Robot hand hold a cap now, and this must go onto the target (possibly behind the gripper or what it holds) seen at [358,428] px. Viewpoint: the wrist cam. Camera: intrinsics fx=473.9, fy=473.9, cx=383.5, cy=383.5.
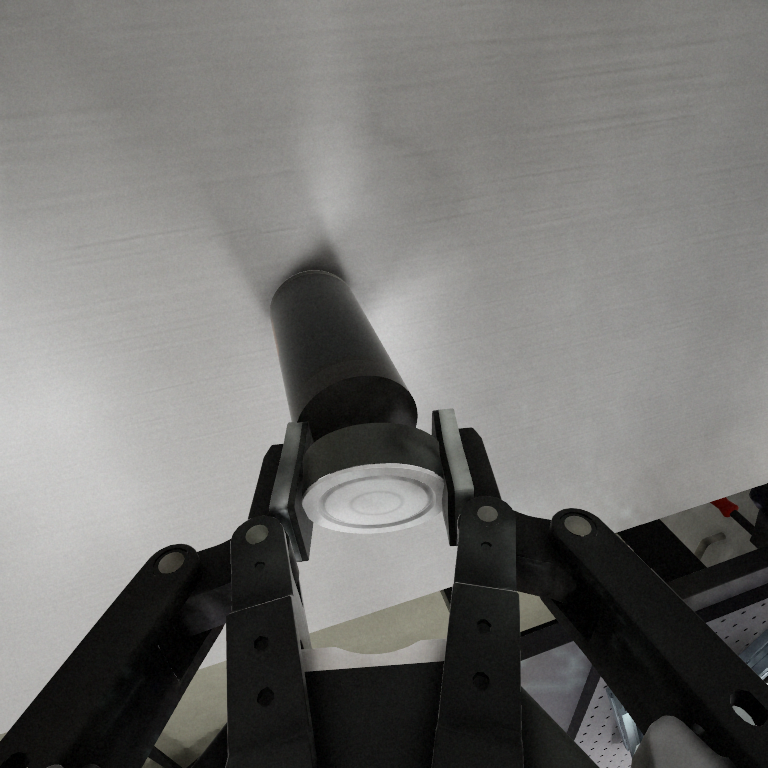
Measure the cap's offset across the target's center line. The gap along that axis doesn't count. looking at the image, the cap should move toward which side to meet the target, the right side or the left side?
the left side

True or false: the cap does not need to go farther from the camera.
False

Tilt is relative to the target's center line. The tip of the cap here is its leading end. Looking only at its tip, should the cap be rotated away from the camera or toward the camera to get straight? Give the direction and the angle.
Away from the camera, 13°

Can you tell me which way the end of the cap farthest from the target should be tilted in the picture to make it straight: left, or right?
Right
